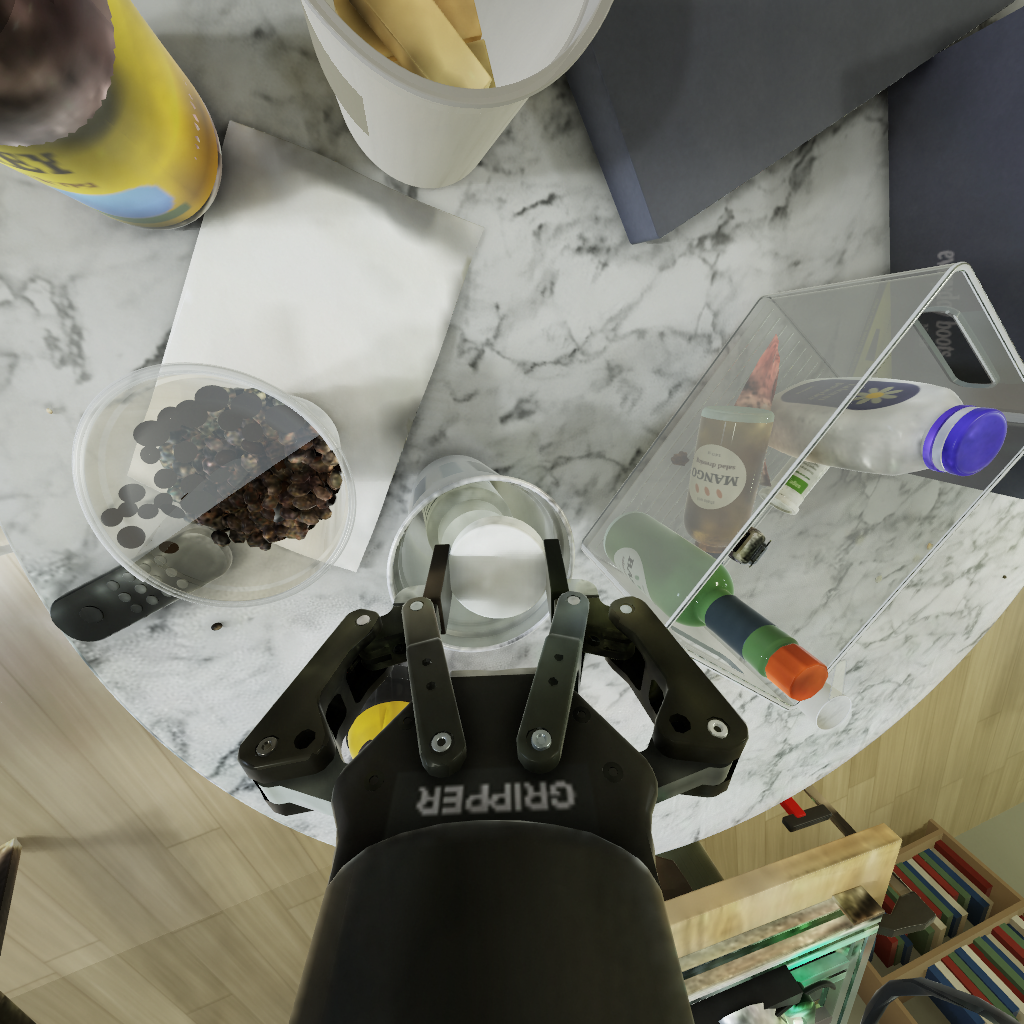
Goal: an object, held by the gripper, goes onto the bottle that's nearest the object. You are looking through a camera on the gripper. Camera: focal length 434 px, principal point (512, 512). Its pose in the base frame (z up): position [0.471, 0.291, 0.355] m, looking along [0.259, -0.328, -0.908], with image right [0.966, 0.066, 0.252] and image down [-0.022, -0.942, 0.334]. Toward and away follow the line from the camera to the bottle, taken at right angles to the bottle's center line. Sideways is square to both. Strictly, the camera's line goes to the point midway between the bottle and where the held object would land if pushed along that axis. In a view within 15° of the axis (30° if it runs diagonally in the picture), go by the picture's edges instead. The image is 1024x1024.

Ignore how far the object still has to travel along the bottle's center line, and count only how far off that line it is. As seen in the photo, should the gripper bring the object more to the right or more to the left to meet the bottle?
It should bring it more to the left.
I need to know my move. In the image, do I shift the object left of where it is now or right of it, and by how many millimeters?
Left of it, 6 mm
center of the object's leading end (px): (498, 562)
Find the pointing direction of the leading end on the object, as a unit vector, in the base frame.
[0.26, -0.04, -0.96]
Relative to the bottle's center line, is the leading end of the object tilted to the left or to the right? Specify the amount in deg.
13° right
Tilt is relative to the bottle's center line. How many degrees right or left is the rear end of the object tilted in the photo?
13° left.
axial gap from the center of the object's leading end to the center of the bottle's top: 34 mm
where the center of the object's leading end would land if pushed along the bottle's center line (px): (485, 535)
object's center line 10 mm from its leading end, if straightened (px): (503, 571)
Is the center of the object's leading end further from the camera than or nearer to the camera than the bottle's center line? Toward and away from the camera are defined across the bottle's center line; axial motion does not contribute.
nearer
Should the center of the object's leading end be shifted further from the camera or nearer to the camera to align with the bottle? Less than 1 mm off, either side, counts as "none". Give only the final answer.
further
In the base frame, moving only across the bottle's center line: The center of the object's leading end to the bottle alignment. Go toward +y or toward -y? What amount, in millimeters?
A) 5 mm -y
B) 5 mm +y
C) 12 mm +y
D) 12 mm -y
A
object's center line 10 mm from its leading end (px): (498, 570)
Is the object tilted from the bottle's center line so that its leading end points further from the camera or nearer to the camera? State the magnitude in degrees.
9° further
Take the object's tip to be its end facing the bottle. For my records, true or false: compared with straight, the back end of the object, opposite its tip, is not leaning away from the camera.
True
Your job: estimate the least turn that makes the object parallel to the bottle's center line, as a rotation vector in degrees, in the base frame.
[2, 15, 0]
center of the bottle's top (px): (478, 544)
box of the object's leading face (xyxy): [449, 515, 547, 605]
